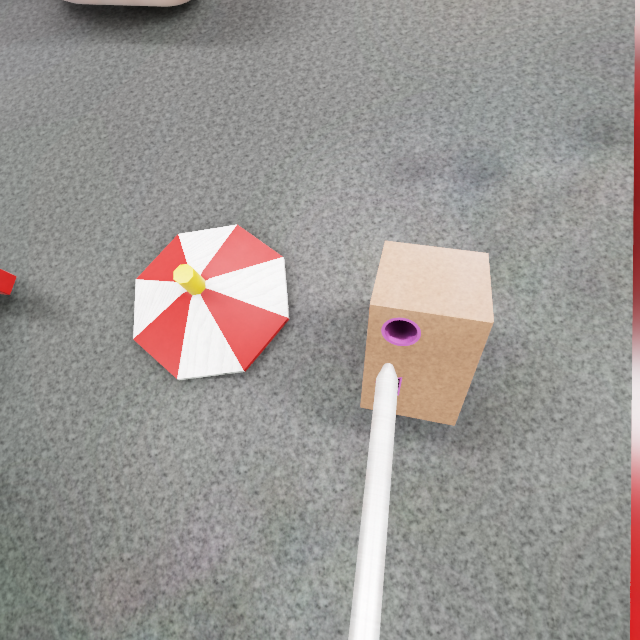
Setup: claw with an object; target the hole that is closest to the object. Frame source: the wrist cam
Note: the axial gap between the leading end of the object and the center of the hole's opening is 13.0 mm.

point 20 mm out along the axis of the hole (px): (395, 366)
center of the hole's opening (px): (400, 332)

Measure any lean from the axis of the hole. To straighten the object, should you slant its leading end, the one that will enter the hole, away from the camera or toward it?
away

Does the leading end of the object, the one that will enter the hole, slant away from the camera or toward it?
toward

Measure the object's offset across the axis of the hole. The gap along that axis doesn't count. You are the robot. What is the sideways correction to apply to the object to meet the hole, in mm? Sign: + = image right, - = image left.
+3.0 mm

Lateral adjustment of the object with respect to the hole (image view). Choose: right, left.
Right
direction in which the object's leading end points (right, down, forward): [0.17, -0.80, 0.57]
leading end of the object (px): (388, 365)
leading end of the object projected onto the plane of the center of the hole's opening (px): (392, 343)
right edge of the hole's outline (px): (417, 334)

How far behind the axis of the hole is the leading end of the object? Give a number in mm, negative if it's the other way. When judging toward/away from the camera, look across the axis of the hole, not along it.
7.8

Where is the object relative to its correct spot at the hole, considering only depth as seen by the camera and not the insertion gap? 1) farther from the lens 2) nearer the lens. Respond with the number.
1
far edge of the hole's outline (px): (399, 343)

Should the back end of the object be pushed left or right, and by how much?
Left, 3.4°

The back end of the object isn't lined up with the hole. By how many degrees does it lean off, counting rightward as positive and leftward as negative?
+3.4°
